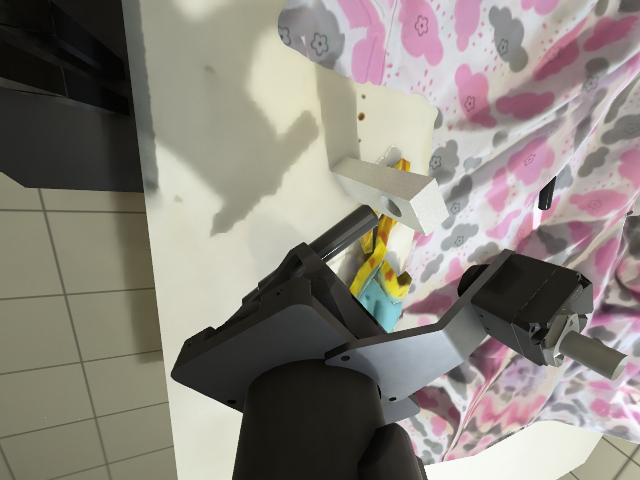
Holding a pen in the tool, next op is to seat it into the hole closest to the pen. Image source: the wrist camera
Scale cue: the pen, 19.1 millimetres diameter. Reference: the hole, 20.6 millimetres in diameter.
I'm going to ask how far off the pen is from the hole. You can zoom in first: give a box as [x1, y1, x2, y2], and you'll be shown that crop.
[310, 160, 430, 280]
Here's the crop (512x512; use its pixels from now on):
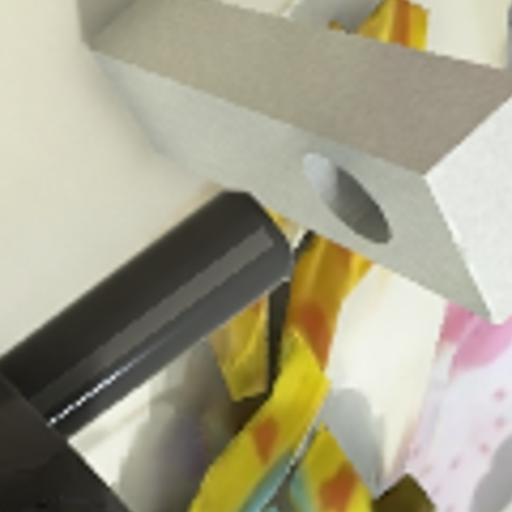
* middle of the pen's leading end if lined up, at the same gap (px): (292, 248)
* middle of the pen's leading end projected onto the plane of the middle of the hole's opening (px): (323, 173)
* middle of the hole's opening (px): (346, 199)
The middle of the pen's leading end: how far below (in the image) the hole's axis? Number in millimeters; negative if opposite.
-5.9
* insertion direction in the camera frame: [0.74, -0.67, 0.04]
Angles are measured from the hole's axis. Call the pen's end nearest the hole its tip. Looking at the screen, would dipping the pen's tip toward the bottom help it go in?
No
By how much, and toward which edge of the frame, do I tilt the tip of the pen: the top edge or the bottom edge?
5.6° toward the top edge
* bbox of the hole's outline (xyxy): [303, 153, 391, 244]
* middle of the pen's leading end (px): (269, 222)
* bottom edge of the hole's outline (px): (388, 243)
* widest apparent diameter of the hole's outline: 120 px
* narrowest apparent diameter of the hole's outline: 40 px
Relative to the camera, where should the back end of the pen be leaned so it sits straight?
Toward the camera
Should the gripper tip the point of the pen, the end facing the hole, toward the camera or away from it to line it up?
Away from it
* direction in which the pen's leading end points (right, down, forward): [0.80, -0.60, -0.11]
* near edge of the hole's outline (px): (362, 186)
